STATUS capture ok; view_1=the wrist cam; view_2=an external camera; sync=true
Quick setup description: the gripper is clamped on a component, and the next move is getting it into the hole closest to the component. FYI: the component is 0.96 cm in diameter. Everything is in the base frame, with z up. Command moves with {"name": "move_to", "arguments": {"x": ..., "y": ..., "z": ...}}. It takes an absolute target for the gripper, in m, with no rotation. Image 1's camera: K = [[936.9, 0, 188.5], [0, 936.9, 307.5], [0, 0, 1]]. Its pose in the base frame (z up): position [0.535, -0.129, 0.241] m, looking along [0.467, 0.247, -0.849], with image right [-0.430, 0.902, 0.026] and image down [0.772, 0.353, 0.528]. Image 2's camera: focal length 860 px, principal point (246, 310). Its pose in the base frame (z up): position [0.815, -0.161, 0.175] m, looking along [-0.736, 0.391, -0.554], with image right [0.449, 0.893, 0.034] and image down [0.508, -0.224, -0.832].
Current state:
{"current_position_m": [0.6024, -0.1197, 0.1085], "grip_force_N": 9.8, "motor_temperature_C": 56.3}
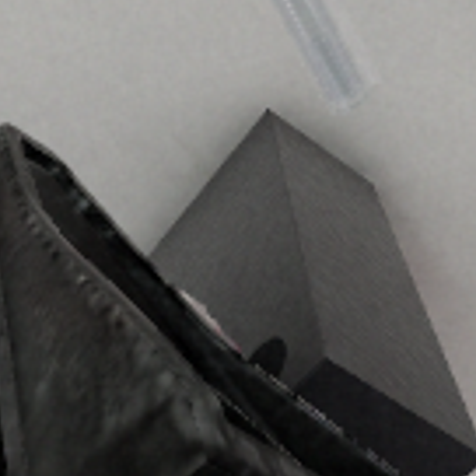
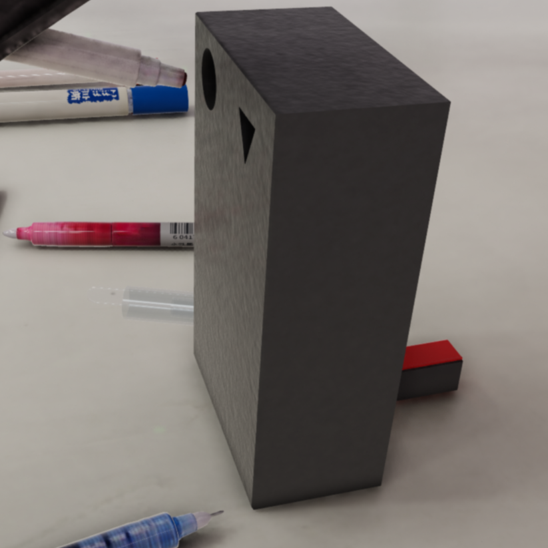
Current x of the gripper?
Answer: 0.6024

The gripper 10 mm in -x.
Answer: {"name": "move_to", "arguments": {"x": 0.5924, "y": -0.1197, "z": 0.1085}}
